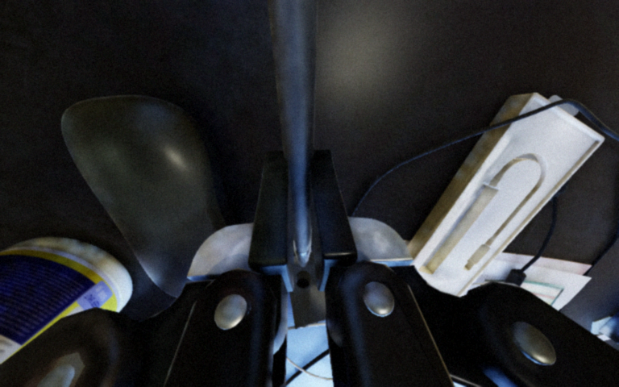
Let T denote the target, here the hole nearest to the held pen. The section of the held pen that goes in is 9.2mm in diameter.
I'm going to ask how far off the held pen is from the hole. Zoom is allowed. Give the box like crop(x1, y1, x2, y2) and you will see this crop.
crop(250, 210, 350, 310)
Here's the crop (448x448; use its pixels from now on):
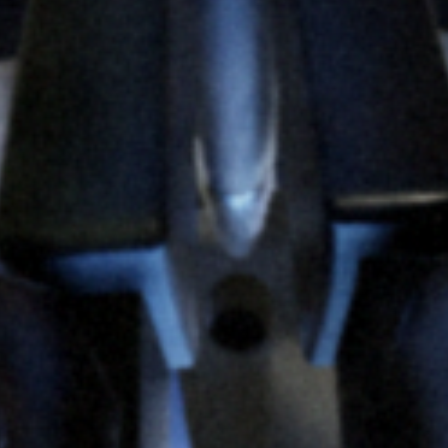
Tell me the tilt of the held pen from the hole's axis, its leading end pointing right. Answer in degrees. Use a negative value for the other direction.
2
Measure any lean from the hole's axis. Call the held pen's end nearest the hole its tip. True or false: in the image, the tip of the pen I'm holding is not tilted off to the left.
True
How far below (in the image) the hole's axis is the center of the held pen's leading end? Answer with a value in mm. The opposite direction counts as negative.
-4.7
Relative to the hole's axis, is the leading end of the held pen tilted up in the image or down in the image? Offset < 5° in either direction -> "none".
down
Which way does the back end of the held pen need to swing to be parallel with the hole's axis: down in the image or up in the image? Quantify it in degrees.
down, 12°
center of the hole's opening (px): (239, 311)
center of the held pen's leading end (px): (238, 242)
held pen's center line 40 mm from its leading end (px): (231, 61)
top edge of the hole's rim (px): (239, 272)
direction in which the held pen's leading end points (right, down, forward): [-0.01, 0.72, 0.69]
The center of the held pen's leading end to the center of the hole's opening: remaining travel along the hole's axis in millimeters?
Can't tell exactly from nearly end-on: roughly 12 to 27 mm. A side view would settle it.
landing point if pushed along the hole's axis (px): (237, 278)
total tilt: 12°
